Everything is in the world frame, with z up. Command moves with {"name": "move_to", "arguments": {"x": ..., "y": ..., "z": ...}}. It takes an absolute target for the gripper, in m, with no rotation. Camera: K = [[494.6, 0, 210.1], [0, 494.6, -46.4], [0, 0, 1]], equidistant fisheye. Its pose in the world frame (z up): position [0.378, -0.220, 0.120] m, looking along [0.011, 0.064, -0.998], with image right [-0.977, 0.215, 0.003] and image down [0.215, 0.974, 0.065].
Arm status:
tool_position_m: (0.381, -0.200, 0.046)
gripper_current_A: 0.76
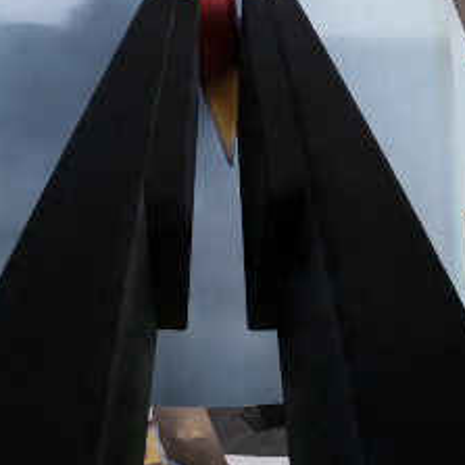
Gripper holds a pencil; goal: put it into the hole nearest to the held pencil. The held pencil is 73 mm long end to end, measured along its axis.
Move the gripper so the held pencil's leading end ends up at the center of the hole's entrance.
{"name": "move_to", "arguments": {"x": 0.387, "y": -0.122, "z": 0.043}}
